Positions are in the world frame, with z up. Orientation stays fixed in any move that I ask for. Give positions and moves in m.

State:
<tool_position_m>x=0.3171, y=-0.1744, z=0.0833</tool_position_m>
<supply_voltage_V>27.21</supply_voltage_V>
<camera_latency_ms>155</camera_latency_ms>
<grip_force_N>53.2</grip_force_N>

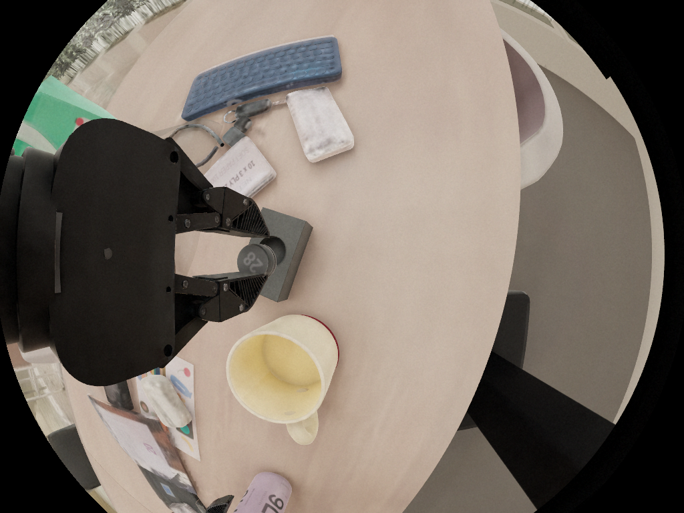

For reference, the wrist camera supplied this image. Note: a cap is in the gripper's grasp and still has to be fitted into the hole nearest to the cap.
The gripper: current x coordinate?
0.3171 m

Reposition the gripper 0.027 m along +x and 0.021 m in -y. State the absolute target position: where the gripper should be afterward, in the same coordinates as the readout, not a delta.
x=0.3441, y=-0.1954, z=0.0833
